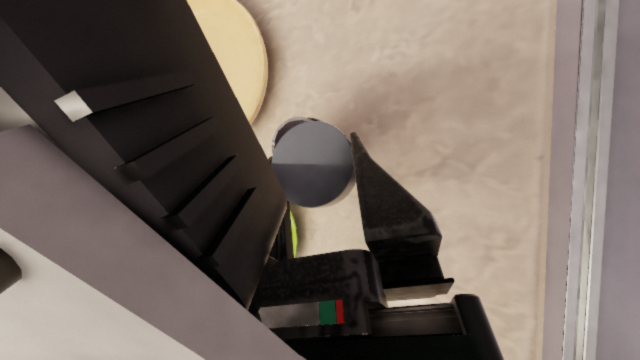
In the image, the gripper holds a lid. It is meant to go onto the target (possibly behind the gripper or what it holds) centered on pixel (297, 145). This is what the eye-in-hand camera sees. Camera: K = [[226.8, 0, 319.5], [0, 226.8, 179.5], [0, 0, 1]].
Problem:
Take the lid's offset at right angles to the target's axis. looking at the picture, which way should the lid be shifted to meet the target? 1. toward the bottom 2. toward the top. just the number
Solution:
2
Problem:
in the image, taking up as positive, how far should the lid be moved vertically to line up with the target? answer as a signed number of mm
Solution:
+10.3 mm
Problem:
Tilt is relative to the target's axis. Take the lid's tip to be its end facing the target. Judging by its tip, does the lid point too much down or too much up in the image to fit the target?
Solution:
down
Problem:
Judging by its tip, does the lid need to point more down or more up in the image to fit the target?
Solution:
up
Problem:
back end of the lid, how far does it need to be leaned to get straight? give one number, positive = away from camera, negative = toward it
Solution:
-4°
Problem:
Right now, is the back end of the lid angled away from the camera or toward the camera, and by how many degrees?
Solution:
Away from the camera, 4 degrees
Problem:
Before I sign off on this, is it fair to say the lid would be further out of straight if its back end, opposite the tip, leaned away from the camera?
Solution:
Yes
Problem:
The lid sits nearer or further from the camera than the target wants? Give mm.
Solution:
Nearer, 25.0 mm.
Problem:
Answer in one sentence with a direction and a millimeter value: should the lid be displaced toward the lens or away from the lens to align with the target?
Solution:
It should be displaced 25.0 mm away from the lens.
